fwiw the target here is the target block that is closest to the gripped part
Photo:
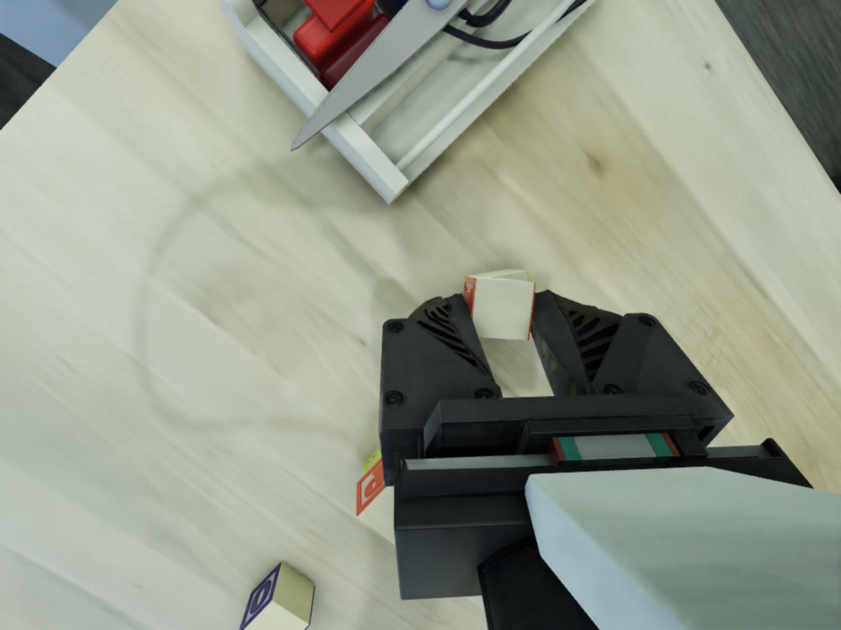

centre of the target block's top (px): [506, 299]
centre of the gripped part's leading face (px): [488, 303]
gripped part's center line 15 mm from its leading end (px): [495, 306]
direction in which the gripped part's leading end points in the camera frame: [-0.05, -0.14, 0.99]
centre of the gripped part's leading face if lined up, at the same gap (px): [508, 300]
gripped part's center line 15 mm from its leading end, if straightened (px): [498, 306]
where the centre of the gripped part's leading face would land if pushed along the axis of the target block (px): [487, 302]
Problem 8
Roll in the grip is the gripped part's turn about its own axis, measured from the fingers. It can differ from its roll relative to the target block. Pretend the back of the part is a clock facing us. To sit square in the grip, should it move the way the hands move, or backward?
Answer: It should move backward, 5°.
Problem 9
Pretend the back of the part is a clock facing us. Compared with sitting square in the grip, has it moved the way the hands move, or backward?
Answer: It has moved the way the hands move, 5°.
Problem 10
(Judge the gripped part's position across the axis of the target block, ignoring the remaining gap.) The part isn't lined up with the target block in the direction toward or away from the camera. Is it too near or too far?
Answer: Too near
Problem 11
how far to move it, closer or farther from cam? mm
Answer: farther, 10.4 mm
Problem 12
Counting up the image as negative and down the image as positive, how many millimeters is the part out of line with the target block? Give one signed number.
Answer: +5.1 mm
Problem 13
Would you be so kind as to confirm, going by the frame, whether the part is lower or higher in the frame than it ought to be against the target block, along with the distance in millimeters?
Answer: Lower, 5.1 mm
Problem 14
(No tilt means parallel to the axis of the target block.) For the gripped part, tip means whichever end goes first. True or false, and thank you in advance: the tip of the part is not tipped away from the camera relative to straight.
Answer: False
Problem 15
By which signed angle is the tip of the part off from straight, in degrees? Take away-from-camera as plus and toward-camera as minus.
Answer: +6°
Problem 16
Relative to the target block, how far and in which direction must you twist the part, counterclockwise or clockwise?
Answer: Twist it 13° counterclockwise.
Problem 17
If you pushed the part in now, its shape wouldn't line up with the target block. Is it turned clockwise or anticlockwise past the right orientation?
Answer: It's turned clockwise past it.
